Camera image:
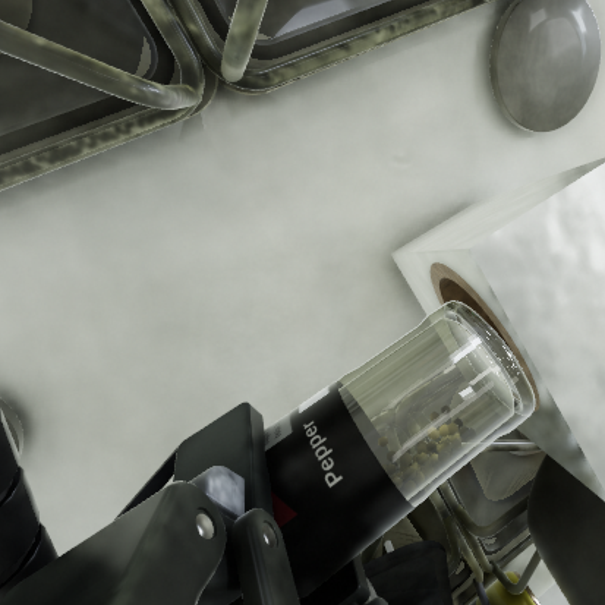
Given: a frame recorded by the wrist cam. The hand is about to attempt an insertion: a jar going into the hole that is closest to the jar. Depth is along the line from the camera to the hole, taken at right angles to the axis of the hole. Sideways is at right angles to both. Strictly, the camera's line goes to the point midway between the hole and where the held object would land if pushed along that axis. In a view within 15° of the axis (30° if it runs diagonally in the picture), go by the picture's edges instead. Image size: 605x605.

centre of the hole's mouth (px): (479, 336)
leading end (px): (493, 351)
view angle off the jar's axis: 77°
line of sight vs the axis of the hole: 77°
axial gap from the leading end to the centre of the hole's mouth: 0.4 mm
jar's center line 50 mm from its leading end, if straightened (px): (358, 448)
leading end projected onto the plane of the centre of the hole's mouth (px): (494, 351)
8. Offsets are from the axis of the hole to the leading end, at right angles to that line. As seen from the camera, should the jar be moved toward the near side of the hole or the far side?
far
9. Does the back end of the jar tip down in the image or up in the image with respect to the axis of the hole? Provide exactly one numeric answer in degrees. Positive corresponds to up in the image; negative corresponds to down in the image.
-1
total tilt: 1°
